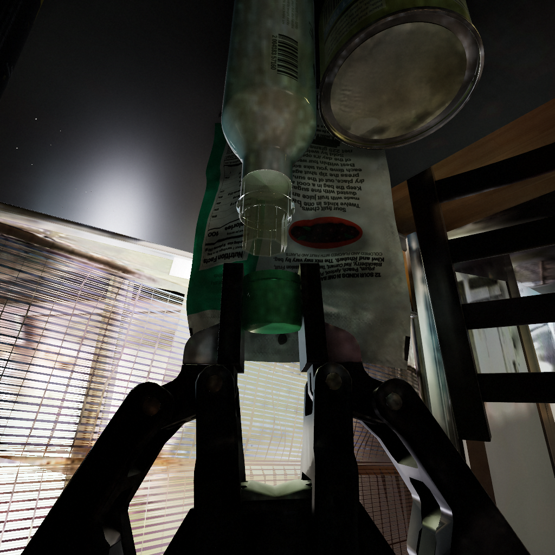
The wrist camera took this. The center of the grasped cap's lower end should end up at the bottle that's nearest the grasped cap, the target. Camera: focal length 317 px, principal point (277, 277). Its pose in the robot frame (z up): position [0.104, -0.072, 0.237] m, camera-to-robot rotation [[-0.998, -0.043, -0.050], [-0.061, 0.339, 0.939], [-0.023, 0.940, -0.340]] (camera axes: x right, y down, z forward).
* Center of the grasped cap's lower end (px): (272, 280)
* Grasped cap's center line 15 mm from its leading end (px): (272, 316)
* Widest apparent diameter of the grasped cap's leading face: 61 px
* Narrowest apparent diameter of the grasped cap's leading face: 20 px
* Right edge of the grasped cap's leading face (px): (302, 280)
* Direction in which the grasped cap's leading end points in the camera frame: [0.00, -0.94, 0.35]
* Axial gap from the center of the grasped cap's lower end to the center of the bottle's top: 17 mm
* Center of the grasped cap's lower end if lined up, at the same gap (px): (262, 284)
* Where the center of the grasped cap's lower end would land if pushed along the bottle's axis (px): (273, 242)
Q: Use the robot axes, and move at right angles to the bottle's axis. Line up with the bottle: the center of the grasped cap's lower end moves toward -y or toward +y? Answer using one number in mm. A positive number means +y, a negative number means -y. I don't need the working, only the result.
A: +5
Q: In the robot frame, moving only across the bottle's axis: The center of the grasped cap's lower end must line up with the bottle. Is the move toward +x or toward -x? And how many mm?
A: +x, 4 mm
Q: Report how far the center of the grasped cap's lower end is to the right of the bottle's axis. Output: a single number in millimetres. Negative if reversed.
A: +4
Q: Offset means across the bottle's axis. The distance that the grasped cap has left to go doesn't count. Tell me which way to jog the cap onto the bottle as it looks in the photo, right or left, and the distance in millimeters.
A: Left, 4 millimeters
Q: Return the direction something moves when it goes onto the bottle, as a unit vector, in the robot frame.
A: [0.00, 0.00, -1.00]
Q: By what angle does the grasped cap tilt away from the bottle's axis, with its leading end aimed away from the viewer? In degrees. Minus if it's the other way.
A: 0
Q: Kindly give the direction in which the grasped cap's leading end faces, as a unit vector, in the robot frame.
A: [0.03, 0.01, -1.00]
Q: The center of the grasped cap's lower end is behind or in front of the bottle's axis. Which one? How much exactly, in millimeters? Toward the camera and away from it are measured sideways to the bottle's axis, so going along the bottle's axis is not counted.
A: In front, 5 mm
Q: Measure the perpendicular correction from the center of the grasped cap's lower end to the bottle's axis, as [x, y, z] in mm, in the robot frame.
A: [4.0, 5.3, 0.0]
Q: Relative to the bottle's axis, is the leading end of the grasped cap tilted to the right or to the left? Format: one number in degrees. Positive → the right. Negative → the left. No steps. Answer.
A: -2
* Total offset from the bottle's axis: 7 mm
